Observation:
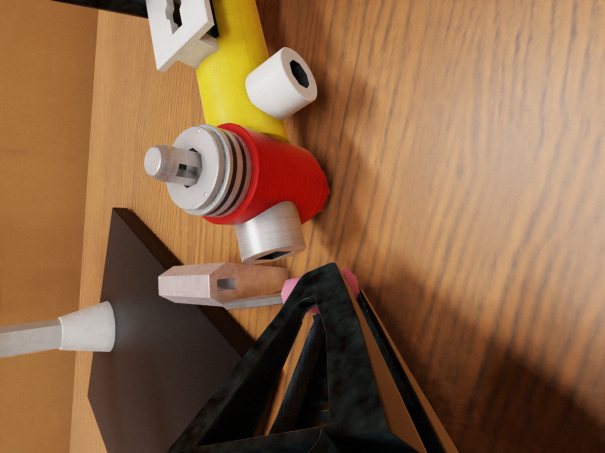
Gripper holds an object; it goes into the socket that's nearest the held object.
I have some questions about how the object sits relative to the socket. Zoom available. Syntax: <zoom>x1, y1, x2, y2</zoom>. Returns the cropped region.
<zoom>190, 260, 290, 360</zoom>
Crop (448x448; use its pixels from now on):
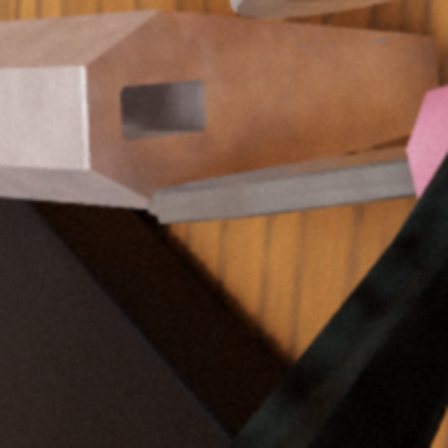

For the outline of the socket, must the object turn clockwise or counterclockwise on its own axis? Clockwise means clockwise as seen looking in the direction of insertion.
Clockwise

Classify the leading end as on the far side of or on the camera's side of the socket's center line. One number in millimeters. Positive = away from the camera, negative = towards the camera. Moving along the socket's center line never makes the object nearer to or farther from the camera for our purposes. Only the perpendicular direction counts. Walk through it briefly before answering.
Leading end at (150, 207), socket at (164, 109)
Gap along the axis ≈ 0.2 mm
Pushed straight in, it lands at (149, 206)
Its miss has a component of 6.8 px towards the camera
Scale that way ≈ 9.64 px/mm
Offset = 6.8 / 9.64 = 0.7 mm
Final answer: -0.7

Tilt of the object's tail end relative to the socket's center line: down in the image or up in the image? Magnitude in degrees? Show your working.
Leading end at (150, 207)
30 mm back along its center line: (385, 174)
If it were straight, that would be at (354, 223)
The difference has a component of 50.4 px up in the image
At about 13.12 px/mm, that's 50.4 / 13.12 = 3.8 mm
Its tail end leans asin(3.8 / 30) = 7° that way, so its leading end points down in the image
Final answer: Up, 7 degrees

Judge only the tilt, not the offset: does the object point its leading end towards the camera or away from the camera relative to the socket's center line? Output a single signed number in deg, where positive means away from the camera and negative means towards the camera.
-6

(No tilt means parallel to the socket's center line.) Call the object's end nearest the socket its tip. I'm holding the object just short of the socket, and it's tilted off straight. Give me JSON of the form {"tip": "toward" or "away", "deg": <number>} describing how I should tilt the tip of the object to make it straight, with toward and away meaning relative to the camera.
{"tip": "away", "deg": 6}

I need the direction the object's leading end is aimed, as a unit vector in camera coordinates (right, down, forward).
[-0.75, 0.22, 0.63]

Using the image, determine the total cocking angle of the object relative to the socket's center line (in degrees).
9 degrees
